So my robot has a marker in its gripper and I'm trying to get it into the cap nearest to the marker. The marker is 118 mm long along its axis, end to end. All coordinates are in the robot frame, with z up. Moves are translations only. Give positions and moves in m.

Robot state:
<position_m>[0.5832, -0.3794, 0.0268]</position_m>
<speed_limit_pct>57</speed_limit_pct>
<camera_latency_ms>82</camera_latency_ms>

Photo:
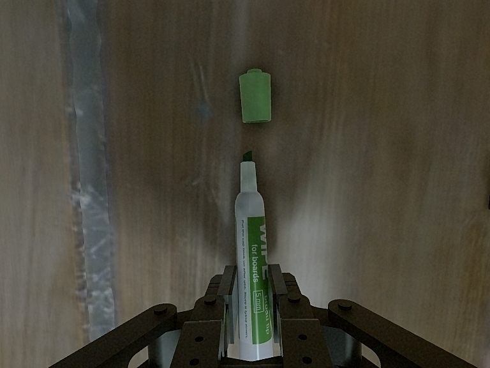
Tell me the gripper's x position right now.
0.5832
